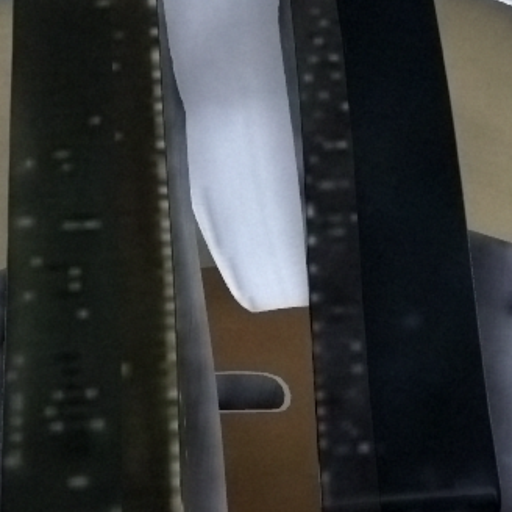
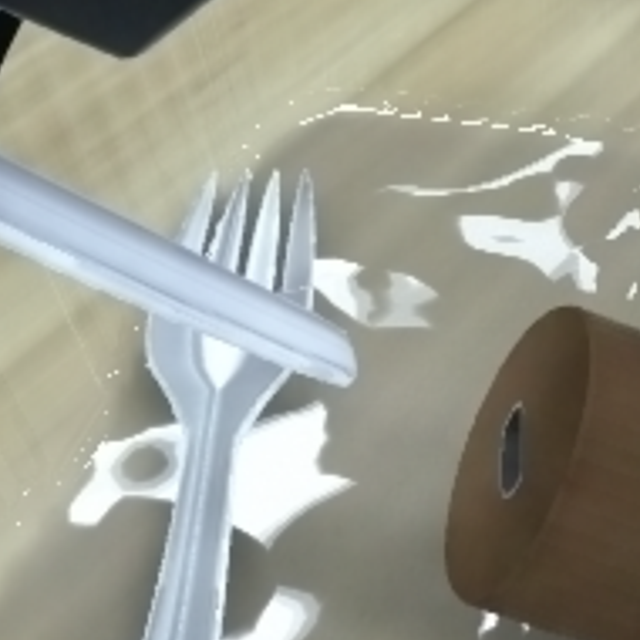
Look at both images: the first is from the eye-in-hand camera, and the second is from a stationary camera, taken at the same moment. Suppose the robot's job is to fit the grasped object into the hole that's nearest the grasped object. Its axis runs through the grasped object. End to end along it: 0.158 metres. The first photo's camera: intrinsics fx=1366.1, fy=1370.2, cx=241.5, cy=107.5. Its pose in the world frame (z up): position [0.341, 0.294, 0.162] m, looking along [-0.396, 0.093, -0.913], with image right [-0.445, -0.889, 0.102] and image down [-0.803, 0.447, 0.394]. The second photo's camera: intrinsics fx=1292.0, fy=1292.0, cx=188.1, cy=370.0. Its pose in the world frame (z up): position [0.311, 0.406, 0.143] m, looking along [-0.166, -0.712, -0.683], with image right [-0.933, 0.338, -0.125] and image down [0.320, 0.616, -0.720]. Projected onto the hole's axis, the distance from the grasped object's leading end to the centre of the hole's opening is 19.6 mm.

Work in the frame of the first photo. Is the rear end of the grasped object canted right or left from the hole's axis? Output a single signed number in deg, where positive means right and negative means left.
-8
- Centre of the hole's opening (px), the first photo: [232, 391]
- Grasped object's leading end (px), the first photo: [283, 301]
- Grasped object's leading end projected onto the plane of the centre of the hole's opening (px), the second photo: [518, 423]
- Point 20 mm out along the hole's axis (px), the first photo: [253, 285]
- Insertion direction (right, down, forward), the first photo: [-0.11, 0.68, 0.73]
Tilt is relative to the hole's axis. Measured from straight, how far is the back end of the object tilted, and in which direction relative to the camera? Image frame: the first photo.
20°, toward the camera
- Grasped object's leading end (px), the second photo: [352, 363]
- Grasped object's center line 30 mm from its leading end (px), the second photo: [114, 259]
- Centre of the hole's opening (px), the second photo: [511, 451]
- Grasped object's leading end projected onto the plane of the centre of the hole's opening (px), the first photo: [259, 404]
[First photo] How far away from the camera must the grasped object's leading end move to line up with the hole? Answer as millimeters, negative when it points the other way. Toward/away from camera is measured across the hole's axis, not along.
+0.8
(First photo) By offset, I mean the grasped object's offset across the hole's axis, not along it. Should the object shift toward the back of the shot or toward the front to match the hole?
Toward the back
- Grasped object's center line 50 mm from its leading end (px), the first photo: [227, 76]
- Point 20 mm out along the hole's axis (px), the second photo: [340, 390]
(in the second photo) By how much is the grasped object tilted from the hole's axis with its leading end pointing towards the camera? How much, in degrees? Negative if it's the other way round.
-21
